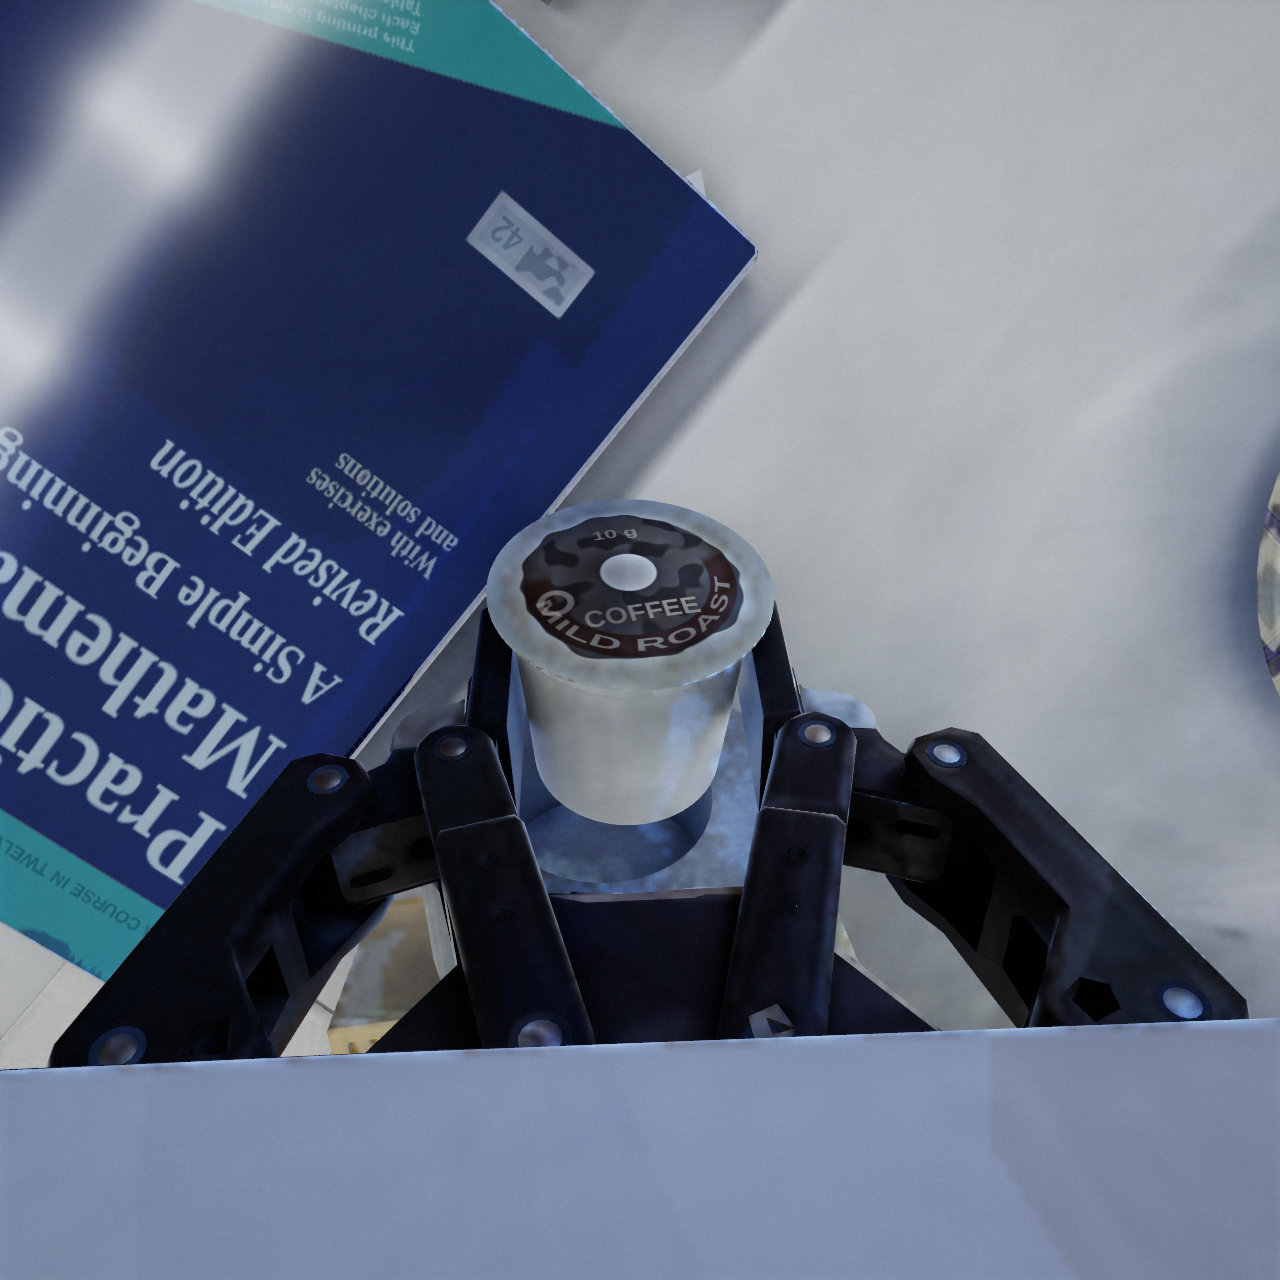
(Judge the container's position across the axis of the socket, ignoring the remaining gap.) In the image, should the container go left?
Yes

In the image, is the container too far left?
No

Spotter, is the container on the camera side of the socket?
Yes

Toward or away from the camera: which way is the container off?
Toward the camera

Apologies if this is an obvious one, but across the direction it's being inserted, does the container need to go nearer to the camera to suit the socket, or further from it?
further

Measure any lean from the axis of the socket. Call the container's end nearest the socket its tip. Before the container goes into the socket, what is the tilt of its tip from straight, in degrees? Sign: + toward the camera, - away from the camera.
-3°
